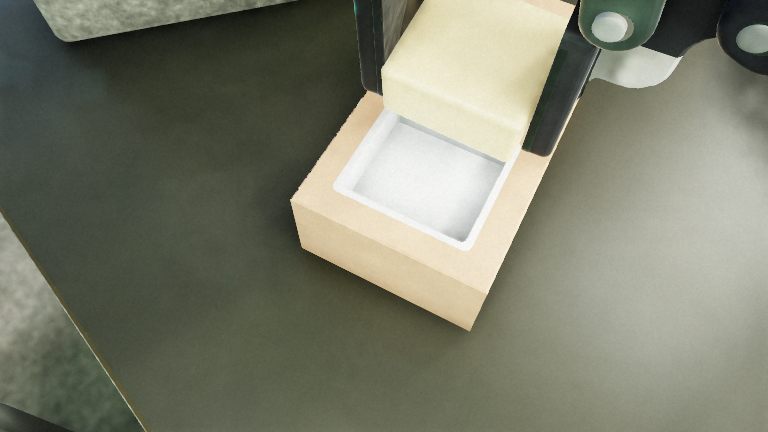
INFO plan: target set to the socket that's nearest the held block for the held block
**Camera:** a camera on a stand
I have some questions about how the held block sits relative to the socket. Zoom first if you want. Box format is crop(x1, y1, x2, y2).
crop(240, 0, 660, 420)
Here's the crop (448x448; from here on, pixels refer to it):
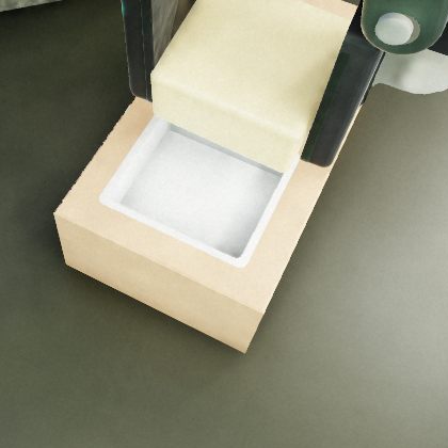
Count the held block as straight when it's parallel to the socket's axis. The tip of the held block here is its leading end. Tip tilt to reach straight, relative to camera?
9° toward the camera.
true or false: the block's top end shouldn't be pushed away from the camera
false
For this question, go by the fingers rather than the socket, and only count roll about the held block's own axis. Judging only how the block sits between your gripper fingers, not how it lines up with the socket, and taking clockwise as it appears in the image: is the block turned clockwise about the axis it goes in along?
Yes
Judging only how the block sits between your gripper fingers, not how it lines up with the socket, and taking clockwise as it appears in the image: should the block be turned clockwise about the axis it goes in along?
No
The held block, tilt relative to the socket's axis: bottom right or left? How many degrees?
1 degree right
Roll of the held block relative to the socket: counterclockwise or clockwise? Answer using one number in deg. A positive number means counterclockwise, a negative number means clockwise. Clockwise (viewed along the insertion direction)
-1
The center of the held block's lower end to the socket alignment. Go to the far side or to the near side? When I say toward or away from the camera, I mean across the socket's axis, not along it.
near side
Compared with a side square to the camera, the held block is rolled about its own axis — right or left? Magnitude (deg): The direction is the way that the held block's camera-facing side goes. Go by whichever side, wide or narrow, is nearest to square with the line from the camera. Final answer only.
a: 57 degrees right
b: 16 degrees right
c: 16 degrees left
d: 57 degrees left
c
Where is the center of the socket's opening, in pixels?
[201, 177]
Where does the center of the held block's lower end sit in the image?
[247, 92]
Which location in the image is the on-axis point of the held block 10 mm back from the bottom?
[252, 65]
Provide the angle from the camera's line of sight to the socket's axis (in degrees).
34
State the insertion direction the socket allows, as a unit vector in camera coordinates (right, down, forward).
[-0.02, 0.48, 0.88]
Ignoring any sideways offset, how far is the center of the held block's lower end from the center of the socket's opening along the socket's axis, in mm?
16.8 mm
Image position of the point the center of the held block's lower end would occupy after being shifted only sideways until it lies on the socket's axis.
[208, 133]
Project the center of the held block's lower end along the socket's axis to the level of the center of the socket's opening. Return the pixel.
[236, 138]
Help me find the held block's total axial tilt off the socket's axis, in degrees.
9
